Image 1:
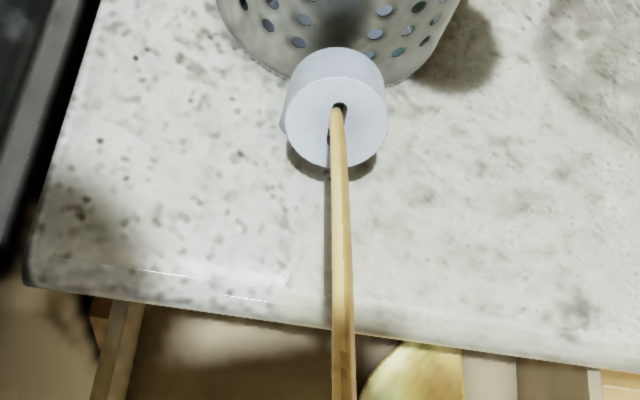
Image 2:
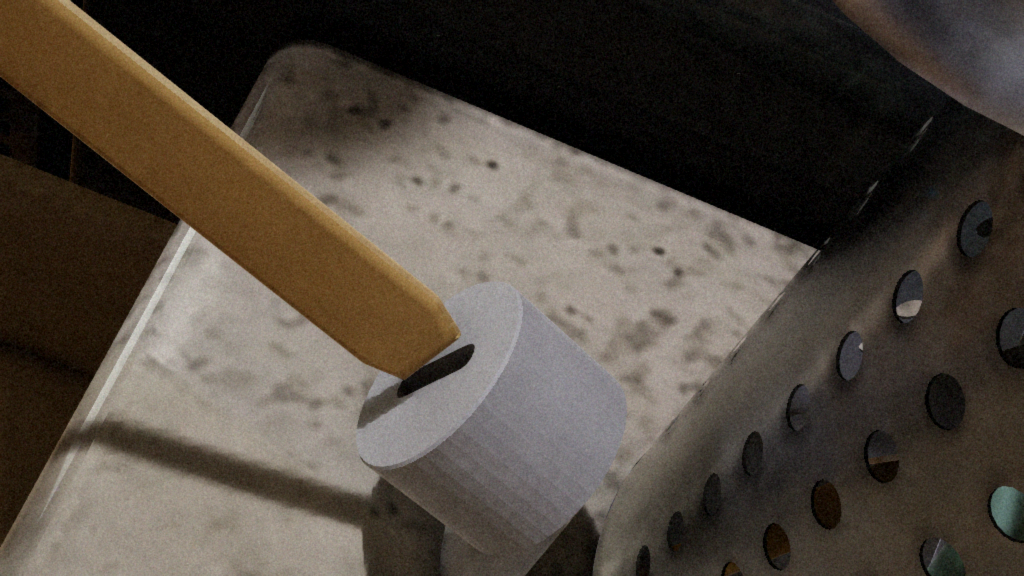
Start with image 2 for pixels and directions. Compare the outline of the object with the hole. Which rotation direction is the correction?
Clockwise
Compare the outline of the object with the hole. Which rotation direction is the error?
Counterclockwise
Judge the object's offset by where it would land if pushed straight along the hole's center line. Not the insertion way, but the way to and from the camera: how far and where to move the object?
1.9 mm farther from the camera
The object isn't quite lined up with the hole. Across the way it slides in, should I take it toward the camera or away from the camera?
away
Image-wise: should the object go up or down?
Down
